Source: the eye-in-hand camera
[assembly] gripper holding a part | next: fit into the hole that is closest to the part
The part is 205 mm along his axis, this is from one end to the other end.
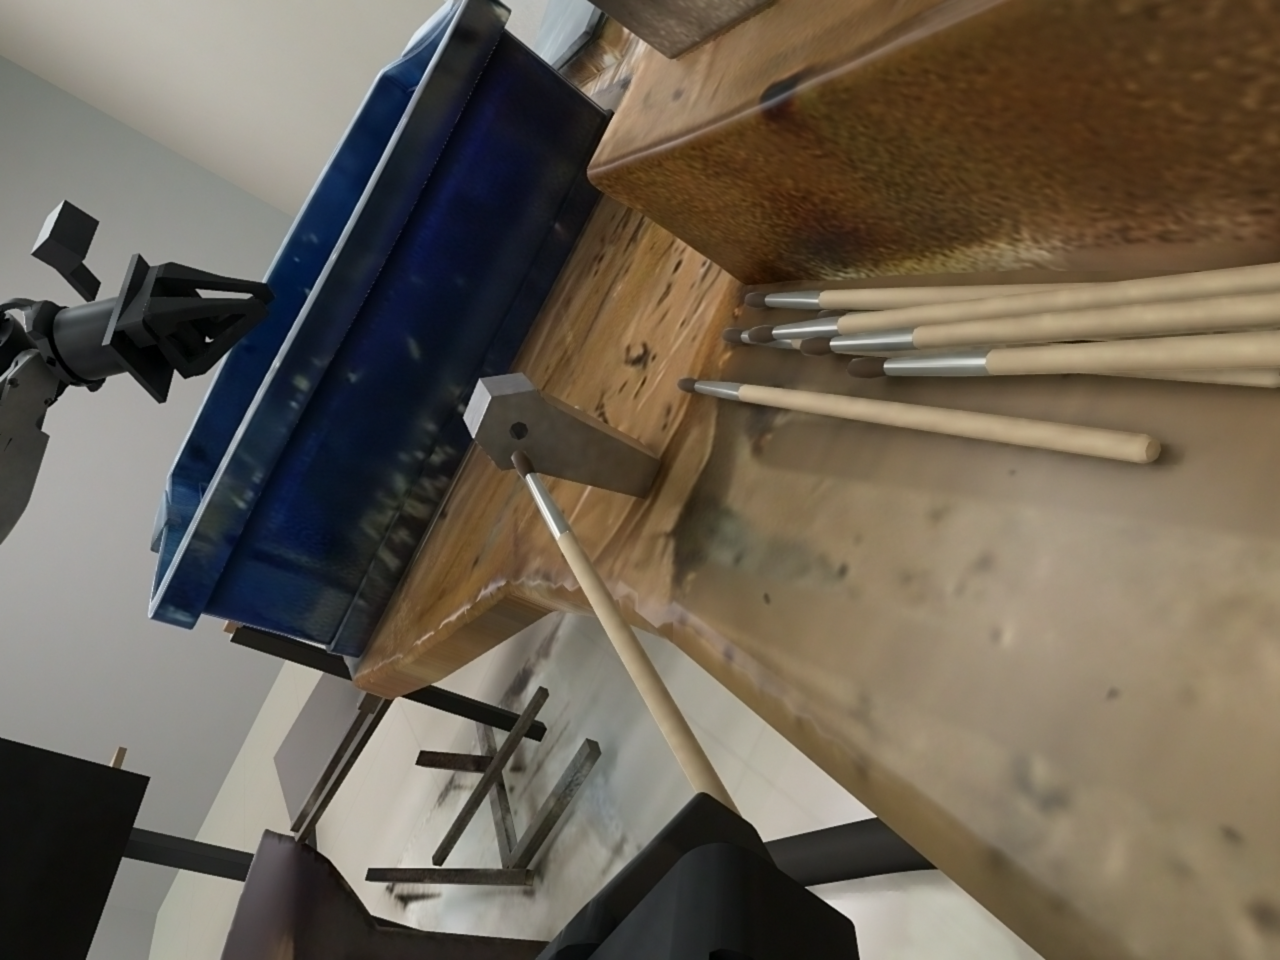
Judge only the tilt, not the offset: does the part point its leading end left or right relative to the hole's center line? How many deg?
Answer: Left, 6 degrees
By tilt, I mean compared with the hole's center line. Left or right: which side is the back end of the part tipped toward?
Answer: Right
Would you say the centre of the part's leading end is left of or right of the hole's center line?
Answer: Left
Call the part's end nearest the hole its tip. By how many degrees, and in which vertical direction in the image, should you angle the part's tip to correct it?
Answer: 14° down
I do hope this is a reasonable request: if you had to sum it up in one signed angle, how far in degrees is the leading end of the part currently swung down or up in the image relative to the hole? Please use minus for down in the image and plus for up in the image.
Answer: +14°
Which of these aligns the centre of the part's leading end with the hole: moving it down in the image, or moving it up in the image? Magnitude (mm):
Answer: Up, 2 mm
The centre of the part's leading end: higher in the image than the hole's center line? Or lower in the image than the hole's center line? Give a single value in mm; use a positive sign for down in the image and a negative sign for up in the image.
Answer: 2
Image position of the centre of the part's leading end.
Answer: (515, 450)
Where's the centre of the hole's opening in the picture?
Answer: (518, 430)
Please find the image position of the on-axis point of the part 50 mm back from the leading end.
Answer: (563, 533)
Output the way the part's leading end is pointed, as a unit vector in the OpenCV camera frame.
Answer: [-0.40, -0.53, 0.75]
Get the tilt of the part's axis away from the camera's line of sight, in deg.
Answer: 35 degrees
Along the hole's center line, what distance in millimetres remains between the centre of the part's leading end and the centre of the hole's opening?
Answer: 16 mm
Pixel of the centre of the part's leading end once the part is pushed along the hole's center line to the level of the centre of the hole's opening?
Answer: (508, 438)
